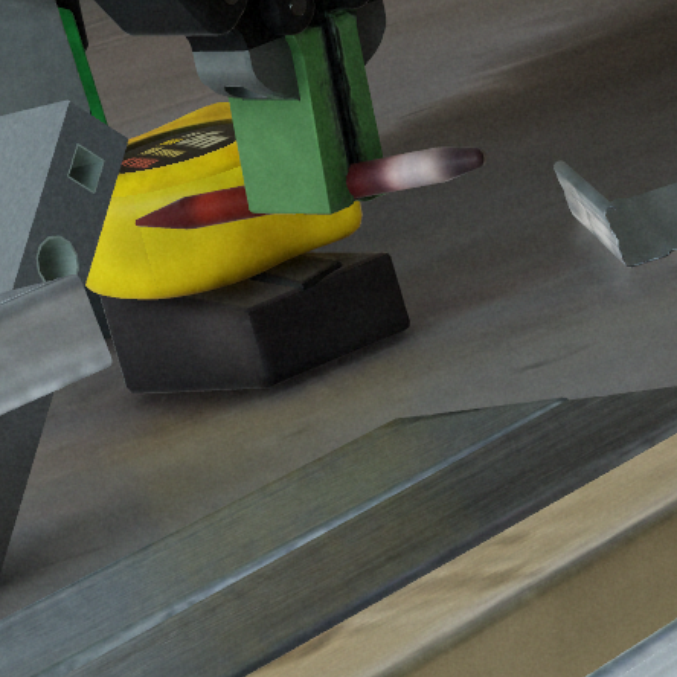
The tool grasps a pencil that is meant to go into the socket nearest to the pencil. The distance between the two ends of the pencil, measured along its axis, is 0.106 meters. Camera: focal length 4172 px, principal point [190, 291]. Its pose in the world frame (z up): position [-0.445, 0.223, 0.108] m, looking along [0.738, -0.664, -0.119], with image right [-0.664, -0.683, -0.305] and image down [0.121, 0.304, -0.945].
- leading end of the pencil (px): [136, 223]
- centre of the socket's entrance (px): [57, 263]
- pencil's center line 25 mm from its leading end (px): [212, 208]
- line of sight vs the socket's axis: 41°
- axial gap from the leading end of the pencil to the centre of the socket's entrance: 27 mm
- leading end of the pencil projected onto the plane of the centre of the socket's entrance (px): [55, 239]
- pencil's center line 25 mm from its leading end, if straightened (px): [213, 207]
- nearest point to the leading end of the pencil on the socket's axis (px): [138, 247]
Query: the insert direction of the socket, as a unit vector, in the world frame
[1.00, 0.00, 0.00]
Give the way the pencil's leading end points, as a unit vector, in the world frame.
[1.00, -0.02, 0.00]
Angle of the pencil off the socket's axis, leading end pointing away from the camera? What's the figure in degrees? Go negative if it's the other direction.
1
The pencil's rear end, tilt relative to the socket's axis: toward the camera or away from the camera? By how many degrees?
1° toward
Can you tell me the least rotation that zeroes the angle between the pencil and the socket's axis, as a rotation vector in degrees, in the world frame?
[0, 0, 1]
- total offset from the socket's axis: 5 mm
